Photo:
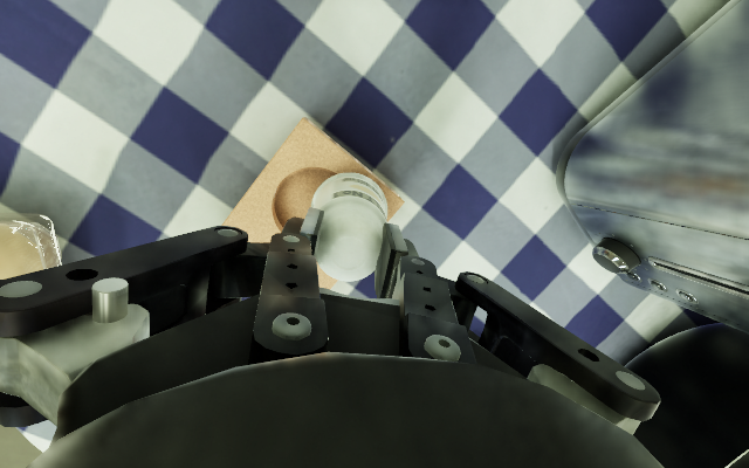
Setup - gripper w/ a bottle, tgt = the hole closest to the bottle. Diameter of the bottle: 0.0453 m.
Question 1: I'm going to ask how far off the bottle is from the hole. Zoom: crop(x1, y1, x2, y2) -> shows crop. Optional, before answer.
crop(240, 70, 490, 320)
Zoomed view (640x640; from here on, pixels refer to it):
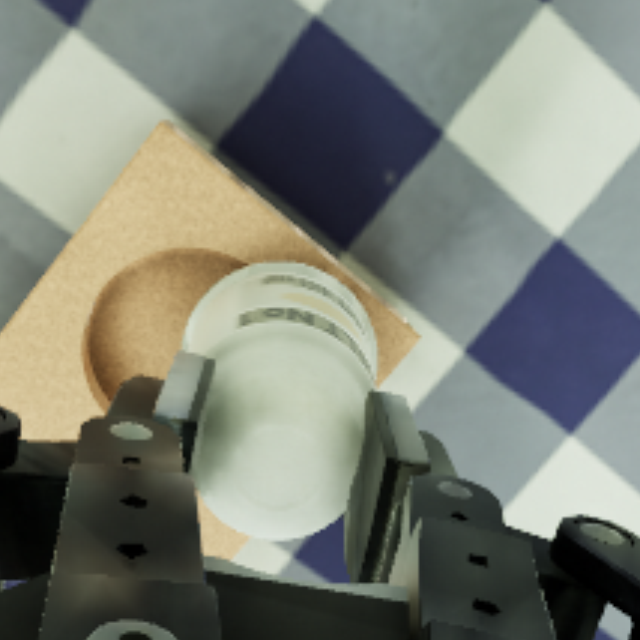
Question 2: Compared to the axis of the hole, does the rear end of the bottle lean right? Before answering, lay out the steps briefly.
Leading end at (280, 358)
50 mm back along its center line: (279, 425)
If it were straight, that would be at (298, 428)
The difference has a component of 19.7 px left
At about 5.51 px/mm, that's 19.7 / 5.51 = 3.6 mm
Its rear end leans asin(3.6 / 50) = 4° that way, so its leading end points right
Answer: No
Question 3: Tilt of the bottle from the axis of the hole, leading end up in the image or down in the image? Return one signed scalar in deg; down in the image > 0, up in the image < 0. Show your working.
Leading end at (280, 358)
50 mm back along its center line: (279, 425)
If it were straight, that would be at (298, 428)
The difference has a component of 3.3 px up in the image
At about 5.21 px/mm, that's 3.3 / 5.21 = 0.6 mm
Its rear end leans asin(0.6 / 50) = 1° that way, so its leading end points down in the image
Answer: 1
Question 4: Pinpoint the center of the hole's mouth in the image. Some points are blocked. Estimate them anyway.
(191, 355)
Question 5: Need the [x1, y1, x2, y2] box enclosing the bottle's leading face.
[182, 260, 376, 449]
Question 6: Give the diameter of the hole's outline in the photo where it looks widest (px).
217 px
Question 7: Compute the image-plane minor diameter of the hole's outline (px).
206 px
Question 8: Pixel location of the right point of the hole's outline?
(298, 351)
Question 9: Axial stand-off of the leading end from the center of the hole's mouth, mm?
Hard to tell from nearly end-on: about 0 to 9 mm. A side view would help.
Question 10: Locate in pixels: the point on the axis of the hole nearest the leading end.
(191, 358)
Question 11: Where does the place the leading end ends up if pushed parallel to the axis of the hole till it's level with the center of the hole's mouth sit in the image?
(279, 355)
